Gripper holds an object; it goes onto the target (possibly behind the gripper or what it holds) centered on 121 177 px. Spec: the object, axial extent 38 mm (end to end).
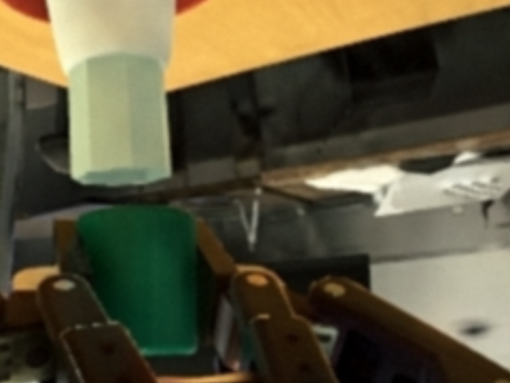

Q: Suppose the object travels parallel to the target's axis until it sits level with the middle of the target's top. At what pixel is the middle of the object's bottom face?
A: (134, 176)

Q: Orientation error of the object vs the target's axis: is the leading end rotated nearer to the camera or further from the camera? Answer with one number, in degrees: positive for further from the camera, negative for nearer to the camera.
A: 7

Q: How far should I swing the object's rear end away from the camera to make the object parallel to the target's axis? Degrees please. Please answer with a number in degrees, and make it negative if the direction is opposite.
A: 7

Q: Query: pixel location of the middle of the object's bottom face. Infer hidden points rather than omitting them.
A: (136, 218)

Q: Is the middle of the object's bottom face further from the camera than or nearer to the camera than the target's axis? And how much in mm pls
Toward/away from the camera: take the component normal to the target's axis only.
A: Unclear from this view: somewhere between 6.0 mm nearer and 9.0 mm further. I'd look again from closer, or from another side.

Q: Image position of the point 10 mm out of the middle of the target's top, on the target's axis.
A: (123, 211)

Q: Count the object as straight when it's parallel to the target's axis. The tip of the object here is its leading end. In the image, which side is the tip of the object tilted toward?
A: Right

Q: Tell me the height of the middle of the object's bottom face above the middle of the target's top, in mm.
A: 12.1 mm

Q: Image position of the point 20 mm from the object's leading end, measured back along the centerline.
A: (136, 288)

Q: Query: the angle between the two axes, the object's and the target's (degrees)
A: 8°
